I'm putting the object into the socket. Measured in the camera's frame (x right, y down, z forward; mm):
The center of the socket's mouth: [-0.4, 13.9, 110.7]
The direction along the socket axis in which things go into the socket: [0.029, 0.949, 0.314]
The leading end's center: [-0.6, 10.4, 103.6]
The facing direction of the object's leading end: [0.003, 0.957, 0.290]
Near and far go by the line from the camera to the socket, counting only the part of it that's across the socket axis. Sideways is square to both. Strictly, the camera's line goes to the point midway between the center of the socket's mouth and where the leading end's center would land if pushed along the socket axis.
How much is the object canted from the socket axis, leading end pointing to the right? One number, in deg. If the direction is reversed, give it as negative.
-1
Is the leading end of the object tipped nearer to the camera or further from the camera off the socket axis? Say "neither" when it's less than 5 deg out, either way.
neither
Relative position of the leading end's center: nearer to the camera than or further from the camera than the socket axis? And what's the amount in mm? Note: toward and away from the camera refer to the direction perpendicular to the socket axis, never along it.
nearer, 5.6 mm
